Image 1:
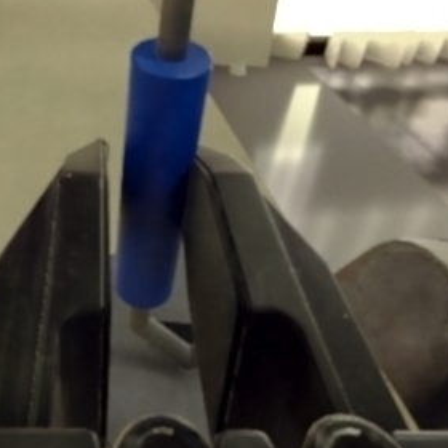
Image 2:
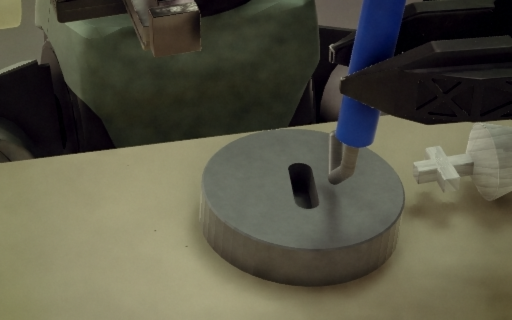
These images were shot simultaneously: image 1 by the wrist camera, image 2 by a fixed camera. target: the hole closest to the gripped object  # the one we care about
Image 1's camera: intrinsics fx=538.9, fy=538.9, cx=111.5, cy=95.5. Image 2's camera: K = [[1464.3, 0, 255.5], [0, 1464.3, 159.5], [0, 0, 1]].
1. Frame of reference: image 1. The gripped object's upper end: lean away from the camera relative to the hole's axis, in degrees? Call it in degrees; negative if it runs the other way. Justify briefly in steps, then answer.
Bottom at (186, 364)
50 mm back along its center line: (219, 220)
If it were straight, that would be at (221, 209)
The difference has a component of 11.1 px toward the camera
At about 3.39 px/mm, that's 11.1 / 3.39 = 3.3 mm
Its upper end leans asin(3.3 / 50) = 4° that way, so its bottom points away from the camera
So: -4
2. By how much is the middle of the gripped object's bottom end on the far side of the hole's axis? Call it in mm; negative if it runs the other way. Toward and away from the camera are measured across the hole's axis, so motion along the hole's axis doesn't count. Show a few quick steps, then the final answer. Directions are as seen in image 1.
Image 1: bottom at (186, 364), hole at (194, 337)
Image 2: bottom at (333, 183), hole at (303, 185)
Let g be the gap along the axis, d the offset away from image 1's camera, and s the offset to the right in image 1
s ≈ -0.4 mm
In image 1 it looks -6.3 mm out along the axis: 0.61 g + 0.79 d = -6.3
In image 2 it looks 1.9 mm out along the axis: 0.81 g + 0.04 d + 0.59 s = 1.9
Solving: g = 3.2 mm, d = -10.4 mm
So: -10.4
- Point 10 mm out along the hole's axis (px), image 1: (200, 312)
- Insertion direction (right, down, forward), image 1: [-0.07, 0.86, 0.50]
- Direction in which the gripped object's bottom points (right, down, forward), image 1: [-0.05, 0.83, 0.56]
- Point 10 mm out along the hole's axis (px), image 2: (306, 162)
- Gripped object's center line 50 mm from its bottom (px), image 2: (359, 62)
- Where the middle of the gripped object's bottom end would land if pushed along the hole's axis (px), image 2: (332, 190)
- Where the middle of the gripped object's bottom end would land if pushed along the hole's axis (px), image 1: (185, 372)
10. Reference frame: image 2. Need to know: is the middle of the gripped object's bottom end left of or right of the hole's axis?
Right
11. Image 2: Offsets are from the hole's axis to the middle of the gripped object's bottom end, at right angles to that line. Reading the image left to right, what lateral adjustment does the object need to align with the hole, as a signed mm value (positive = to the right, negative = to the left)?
-10.3 mm
